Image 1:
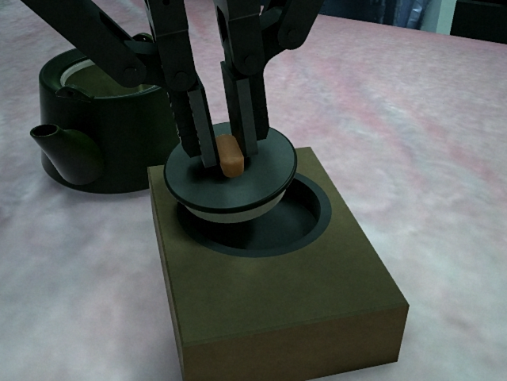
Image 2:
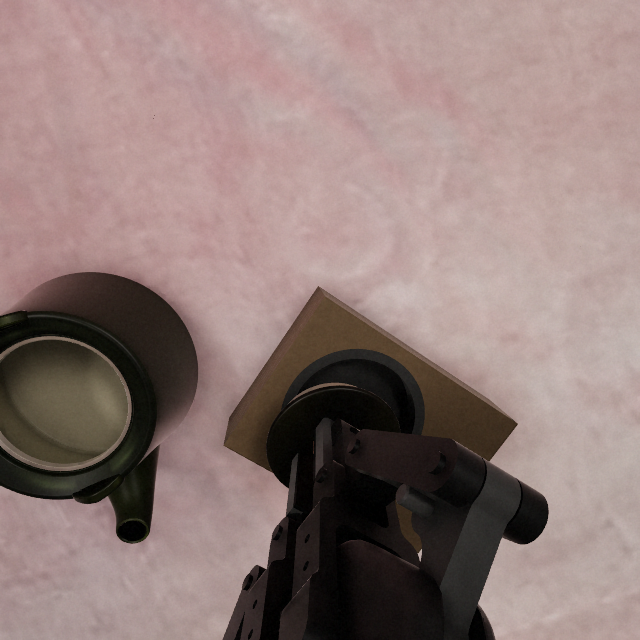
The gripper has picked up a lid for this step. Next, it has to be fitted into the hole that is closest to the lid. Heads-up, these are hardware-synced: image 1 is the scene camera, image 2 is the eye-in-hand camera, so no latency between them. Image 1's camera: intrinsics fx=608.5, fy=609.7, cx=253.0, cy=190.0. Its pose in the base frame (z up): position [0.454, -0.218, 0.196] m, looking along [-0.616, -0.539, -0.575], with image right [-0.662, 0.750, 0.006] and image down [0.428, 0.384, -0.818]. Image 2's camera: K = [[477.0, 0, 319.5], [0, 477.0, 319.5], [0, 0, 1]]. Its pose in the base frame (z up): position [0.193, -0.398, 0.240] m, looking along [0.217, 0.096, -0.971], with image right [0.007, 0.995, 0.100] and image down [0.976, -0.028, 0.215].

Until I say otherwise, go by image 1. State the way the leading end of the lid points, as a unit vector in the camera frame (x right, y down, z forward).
[0.09, 0.72, 0.69]
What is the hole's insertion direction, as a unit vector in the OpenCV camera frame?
[-0.01, 0.82, 0.58]
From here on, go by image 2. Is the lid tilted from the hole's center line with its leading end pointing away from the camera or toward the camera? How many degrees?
toward, 10 deg
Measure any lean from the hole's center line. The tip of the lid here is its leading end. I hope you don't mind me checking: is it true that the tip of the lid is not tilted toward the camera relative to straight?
No
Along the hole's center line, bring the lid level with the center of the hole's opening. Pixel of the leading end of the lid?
(328, 422)
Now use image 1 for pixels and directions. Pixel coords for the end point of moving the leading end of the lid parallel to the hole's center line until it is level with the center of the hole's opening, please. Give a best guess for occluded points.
(233, 196)
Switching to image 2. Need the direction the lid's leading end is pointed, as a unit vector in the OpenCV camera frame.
[-0.12, -0.39, 0.91]
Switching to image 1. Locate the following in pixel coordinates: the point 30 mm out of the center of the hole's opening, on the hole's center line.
(254, 149)
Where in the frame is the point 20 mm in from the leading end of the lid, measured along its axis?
(227, 150)
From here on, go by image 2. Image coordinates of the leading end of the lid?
(330, 428)
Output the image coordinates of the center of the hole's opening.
(353, 419)
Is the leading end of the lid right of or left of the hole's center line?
left
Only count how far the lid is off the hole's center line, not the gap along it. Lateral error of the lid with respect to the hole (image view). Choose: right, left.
Left
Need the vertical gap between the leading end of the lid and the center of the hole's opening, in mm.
6.8 mm
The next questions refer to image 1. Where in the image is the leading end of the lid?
(233, 184)
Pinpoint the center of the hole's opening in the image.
(254, 206)
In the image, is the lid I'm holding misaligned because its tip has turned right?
Yes
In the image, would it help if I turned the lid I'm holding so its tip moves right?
No
